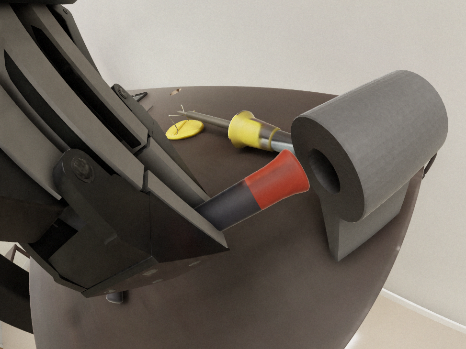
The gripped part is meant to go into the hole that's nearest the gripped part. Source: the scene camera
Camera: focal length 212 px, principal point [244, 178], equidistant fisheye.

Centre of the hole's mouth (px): [323, 171]
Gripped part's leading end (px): [297, 168]
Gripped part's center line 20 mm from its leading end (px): [246, 198]
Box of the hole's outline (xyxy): [308, 148, 340, 194]
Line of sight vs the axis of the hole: 67.7°
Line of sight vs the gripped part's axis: 78.5°
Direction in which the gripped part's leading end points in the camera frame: [0.87, -0.49, -0.04]
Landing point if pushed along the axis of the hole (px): [315, 158]

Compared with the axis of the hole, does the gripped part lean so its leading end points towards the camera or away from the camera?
Towards
